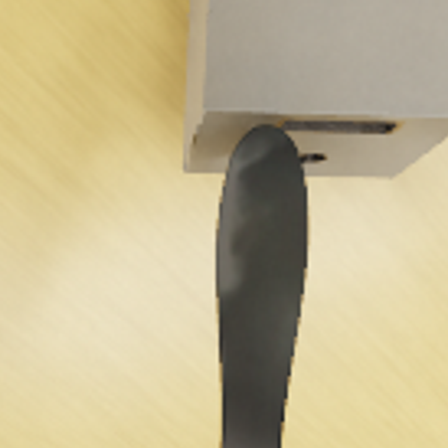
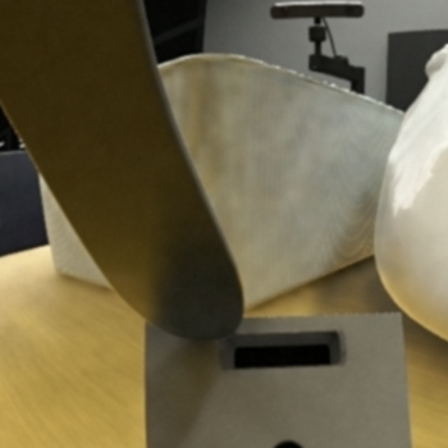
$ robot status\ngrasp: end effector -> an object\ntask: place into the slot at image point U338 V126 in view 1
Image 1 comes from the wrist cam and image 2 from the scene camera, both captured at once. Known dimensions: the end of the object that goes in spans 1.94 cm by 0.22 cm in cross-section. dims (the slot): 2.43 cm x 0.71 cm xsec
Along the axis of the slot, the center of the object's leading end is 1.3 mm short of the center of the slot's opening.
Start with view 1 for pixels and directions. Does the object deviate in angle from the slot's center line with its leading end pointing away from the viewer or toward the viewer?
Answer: Away

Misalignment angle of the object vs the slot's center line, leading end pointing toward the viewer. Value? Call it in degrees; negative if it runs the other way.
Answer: -7

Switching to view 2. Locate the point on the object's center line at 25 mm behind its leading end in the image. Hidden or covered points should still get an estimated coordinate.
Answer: [176, 288]

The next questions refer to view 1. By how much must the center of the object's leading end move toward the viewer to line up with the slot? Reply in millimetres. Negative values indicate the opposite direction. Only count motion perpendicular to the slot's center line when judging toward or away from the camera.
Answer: -6

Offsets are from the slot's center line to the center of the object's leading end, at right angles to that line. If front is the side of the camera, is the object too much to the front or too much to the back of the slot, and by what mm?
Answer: Too much to the front, 6 mm.

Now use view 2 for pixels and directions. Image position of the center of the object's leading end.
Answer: [206, 336]

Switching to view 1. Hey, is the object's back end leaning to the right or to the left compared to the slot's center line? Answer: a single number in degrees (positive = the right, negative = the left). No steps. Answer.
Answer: 1

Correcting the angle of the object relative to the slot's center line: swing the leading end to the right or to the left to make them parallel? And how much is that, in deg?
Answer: 1 degree right

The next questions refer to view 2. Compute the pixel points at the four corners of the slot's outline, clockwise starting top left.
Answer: [224, 334], [339, 330], [341, 364], [224, 368]

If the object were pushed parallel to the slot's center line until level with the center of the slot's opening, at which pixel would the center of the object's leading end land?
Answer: [207, 337]

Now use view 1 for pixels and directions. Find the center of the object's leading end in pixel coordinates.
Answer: [267, 126]

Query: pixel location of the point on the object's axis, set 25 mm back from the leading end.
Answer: [260, 248]

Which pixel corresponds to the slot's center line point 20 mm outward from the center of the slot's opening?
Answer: [329, 226]

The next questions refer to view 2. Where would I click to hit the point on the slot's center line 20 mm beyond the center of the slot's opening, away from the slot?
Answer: [283, 332]

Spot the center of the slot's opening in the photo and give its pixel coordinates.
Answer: [282, 349]

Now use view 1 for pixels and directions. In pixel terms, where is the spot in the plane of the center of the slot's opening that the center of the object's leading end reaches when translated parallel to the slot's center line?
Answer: [267, 119]

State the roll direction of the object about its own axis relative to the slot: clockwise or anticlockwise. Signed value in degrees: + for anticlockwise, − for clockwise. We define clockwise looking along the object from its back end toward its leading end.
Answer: -1
